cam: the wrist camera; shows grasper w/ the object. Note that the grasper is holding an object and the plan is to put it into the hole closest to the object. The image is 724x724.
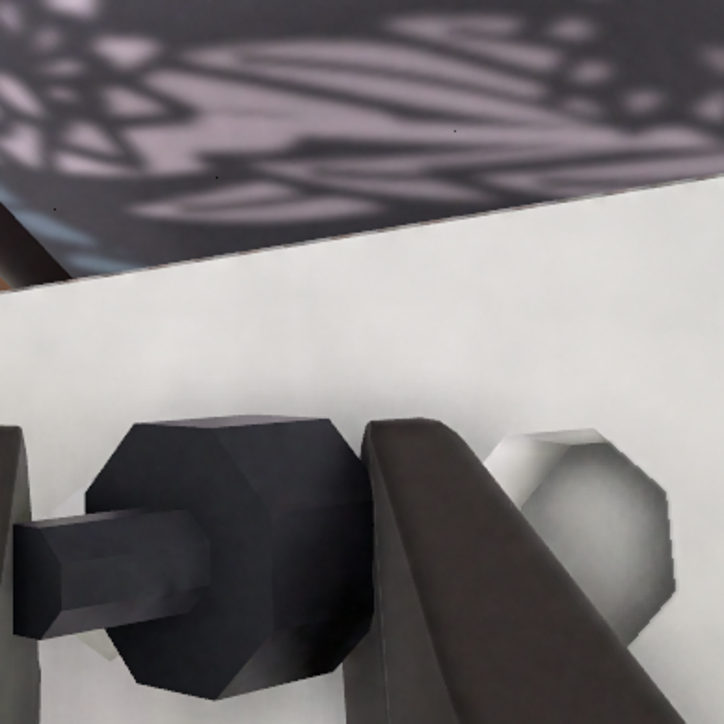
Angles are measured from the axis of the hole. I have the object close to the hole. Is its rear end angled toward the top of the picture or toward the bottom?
Bottom
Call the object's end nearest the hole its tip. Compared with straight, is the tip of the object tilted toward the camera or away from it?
The tip is tilted 11° toward the camera.
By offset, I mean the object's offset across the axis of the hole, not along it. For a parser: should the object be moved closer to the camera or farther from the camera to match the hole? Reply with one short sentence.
It should be moved closer to the camera.
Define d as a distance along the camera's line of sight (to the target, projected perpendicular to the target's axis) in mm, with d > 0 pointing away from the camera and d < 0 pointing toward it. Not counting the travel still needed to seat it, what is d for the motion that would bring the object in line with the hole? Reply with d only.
-2.3
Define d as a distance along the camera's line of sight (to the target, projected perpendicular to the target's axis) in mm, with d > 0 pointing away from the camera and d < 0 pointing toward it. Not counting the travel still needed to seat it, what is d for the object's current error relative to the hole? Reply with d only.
2.3
